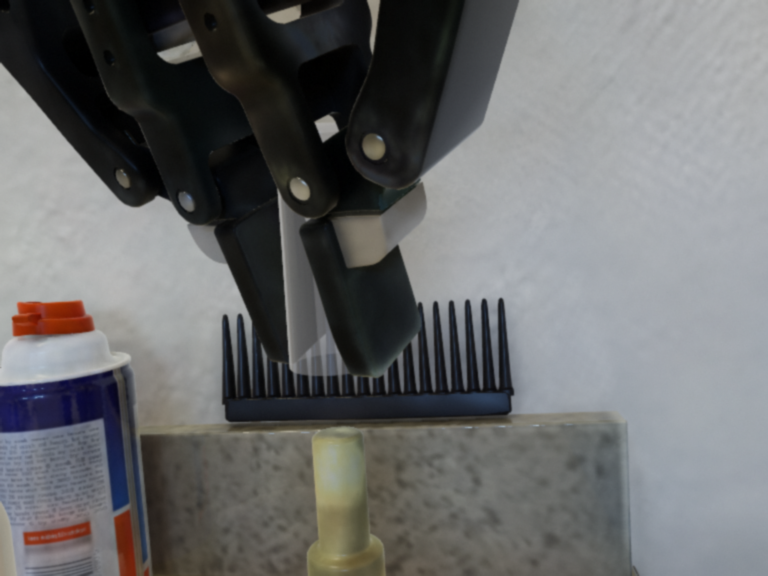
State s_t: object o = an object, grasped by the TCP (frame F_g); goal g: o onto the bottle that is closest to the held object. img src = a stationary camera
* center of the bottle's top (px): [337, 432]
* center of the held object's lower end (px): [335, 363]
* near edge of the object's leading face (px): [336, 375]
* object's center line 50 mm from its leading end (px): [318, 147]
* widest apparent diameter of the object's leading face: 91 px
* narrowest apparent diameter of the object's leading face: 22 px
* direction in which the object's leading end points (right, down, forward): [0.07, 0.99, 0.13]
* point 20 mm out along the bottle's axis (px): [331, 348]
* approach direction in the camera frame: [0.06, 1.00, 0.08]
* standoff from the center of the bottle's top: 0.0159 m
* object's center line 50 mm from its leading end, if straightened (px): [320, 148]
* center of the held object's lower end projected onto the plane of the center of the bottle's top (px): [340, 429]
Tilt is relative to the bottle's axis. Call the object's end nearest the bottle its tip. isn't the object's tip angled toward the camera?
no
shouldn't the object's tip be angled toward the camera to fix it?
yes
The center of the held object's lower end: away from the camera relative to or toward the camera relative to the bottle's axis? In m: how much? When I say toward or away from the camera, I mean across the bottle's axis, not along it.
away, 0.0024 m
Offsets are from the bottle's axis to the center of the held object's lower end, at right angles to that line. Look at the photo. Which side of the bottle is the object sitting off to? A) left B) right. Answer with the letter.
B
